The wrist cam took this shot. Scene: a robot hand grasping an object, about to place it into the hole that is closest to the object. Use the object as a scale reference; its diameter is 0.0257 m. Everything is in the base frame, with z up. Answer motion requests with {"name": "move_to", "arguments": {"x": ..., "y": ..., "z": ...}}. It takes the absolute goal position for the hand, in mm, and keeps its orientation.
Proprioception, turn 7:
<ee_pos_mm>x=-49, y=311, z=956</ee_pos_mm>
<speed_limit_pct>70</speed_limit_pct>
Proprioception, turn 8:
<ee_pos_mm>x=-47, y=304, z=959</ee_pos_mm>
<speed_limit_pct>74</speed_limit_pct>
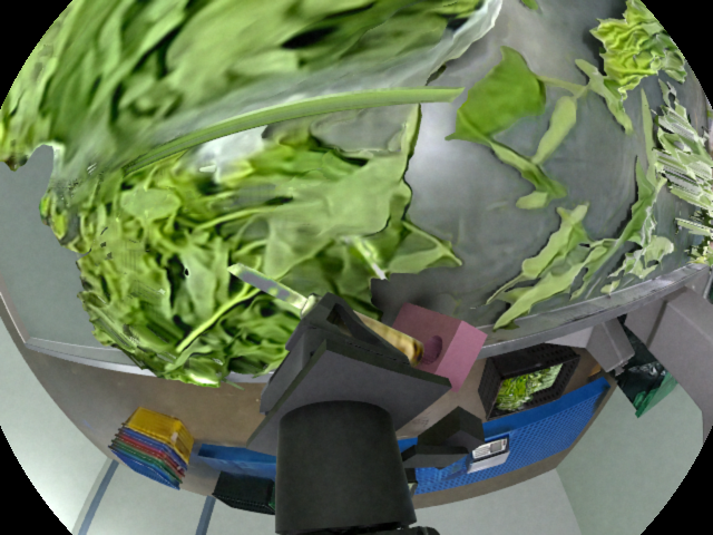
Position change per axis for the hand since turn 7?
x=2, y=-7, z=3
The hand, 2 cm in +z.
{"name": "move_to", "arguments": {"x": -47, "y": 304, "z": 979}}
